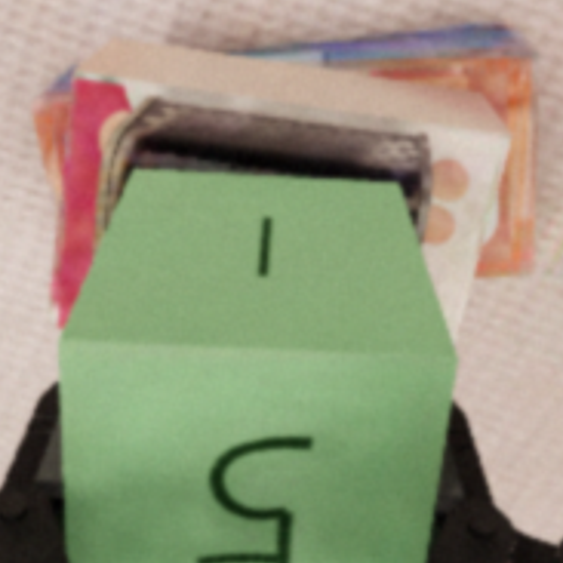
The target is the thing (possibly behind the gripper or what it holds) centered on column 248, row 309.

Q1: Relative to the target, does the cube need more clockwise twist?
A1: Yes.
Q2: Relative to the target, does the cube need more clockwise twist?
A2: Yes.
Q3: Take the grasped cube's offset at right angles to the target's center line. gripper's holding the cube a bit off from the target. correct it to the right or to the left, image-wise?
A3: to the left
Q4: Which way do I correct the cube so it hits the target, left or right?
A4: left
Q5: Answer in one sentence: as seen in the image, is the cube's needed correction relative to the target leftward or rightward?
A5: Its needed correction is leftward.
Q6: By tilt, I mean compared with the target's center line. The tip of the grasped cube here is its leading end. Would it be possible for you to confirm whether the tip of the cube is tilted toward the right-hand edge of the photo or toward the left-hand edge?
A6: It is tilted toward the left-hand edge.
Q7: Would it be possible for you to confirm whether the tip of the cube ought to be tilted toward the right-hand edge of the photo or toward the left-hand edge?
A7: It ought to be tilted toward the right-hand edge.
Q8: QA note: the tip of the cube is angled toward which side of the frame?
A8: Left
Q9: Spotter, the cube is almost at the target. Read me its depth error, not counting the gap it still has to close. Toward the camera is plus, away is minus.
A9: +9 mm
